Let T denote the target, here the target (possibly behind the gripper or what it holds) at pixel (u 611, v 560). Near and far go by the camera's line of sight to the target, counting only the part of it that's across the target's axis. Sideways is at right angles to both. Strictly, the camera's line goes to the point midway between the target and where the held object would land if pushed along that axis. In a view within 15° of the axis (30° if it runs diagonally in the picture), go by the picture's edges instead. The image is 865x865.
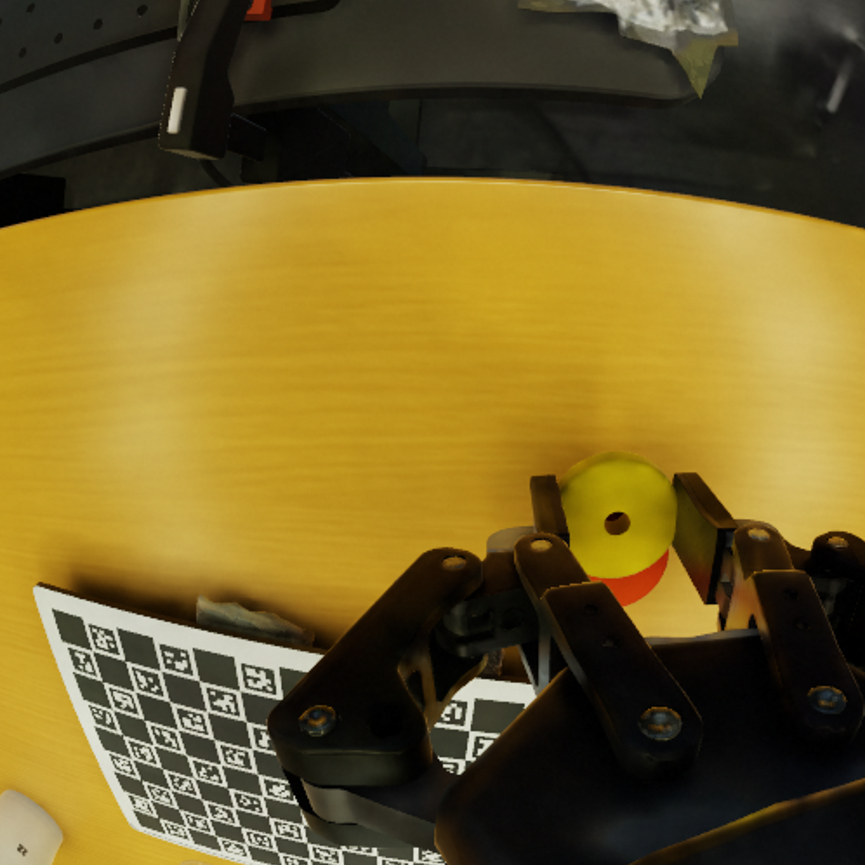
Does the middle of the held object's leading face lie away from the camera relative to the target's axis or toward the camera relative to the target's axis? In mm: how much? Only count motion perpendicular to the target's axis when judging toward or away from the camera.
toward, 18.2 mm
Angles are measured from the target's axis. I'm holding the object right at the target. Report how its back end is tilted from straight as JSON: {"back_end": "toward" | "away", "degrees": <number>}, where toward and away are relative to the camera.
{"back_end": "away", "degrees": 3.7}
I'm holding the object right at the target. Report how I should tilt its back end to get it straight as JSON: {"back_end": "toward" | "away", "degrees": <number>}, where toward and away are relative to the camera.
{"back_end": "toward", "degrees": 3.7}
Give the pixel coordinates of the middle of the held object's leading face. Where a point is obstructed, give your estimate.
[611, 509]
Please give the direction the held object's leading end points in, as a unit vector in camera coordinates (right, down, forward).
[-0.02, -0.39, 0.92]
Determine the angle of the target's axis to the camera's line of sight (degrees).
28.9°
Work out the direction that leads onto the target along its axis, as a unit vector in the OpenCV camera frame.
[0.01, -0.33, 0.94]
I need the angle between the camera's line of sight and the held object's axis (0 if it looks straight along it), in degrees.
28.1°
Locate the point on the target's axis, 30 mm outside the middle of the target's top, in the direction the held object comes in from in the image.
[628, 611]
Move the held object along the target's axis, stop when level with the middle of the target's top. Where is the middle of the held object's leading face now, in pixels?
[609, 504]
